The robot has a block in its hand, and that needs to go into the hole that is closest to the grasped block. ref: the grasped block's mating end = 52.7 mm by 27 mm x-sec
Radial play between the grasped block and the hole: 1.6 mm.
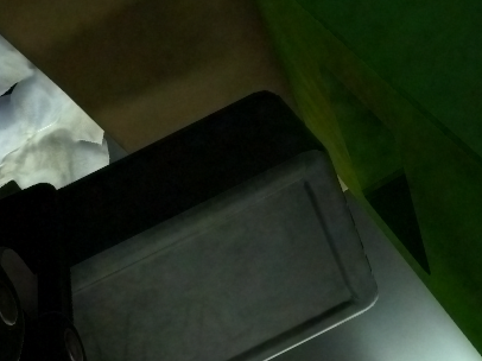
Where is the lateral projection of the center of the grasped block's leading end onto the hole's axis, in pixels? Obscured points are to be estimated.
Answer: (332, 197)
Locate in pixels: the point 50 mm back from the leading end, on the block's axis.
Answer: (131, 295)
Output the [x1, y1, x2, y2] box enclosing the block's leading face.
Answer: [279, 83, 385, 301]
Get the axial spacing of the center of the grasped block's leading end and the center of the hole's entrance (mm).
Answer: 11.6 mm
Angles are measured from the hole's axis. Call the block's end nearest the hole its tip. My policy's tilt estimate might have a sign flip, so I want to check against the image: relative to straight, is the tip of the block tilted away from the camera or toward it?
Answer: The tip is tilted away from the camera.
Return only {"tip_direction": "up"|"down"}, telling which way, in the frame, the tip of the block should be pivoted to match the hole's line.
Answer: {"tip_direction": "up"}
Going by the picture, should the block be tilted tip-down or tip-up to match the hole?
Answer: tip-up
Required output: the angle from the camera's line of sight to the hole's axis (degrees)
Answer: 78 degrees
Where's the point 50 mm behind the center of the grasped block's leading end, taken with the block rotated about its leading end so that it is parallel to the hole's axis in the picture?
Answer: (138, 305)
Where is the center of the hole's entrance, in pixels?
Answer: (376, 172)
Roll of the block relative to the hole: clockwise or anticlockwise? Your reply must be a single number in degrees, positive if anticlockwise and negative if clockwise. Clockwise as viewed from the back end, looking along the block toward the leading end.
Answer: 7
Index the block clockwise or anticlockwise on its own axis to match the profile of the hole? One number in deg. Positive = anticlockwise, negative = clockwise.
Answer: -7
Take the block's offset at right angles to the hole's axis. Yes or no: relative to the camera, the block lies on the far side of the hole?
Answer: No
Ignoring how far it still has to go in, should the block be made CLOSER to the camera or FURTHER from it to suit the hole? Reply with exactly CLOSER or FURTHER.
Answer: FURTHER
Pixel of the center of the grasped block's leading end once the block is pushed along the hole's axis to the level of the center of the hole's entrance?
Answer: (378, 167)
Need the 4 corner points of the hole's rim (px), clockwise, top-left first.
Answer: (313, 53), (395, 135), (433, 281), (363, 196)
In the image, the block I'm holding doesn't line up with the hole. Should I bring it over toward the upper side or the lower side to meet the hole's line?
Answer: lower
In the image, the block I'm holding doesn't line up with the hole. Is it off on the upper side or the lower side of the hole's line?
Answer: upper
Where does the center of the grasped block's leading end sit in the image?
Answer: (333, 193)
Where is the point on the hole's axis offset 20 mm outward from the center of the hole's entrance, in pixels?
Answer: (300, 215)
